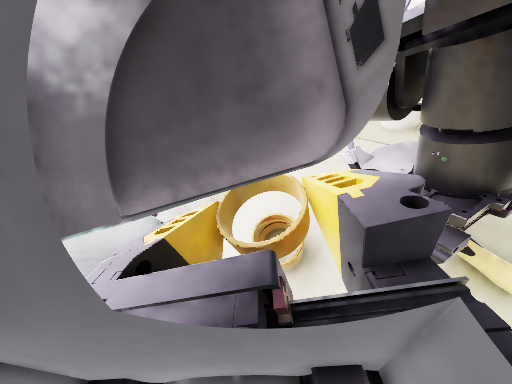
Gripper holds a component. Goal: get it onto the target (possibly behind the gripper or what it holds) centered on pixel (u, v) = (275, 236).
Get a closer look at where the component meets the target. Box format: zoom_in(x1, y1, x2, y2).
zoom_in(190, 140, 380, 330)
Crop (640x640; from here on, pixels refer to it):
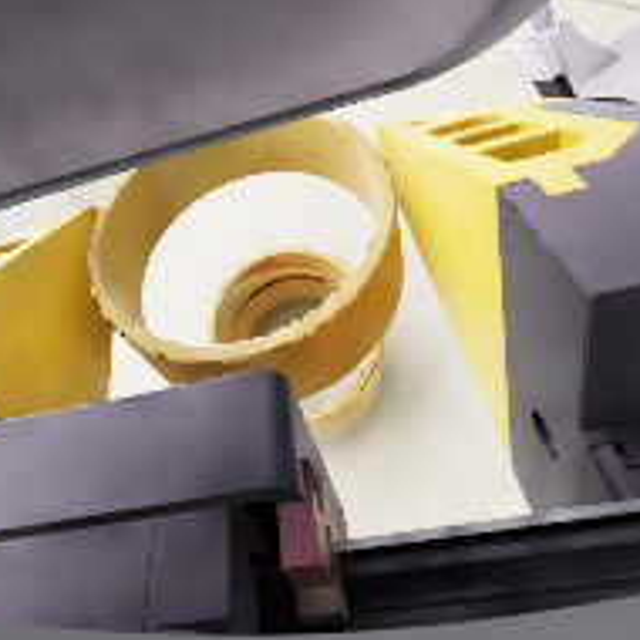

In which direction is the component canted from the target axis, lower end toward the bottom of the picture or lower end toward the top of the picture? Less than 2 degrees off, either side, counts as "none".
Down

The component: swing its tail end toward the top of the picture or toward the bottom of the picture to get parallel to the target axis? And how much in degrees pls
Down, 10 degrees

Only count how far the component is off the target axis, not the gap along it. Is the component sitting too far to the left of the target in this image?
No

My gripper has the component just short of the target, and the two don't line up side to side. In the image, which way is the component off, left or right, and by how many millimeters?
Right, 7 mm

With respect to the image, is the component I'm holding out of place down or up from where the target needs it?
down

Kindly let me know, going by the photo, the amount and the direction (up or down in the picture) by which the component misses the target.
Down, 10 mm
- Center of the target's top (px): [289, 326]
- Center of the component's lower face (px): [258, 266]
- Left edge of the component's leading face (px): [133, 283]
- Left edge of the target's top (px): [205, 334]
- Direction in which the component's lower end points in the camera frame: [0.31, 0.66, 0.68]
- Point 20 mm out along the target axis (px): [278, 309]
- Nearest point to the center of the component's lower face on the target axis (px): [229, 234]
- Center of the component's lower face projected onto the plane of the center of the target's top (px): [310, 350]
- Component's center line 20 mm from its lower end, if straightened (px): [236, 230]
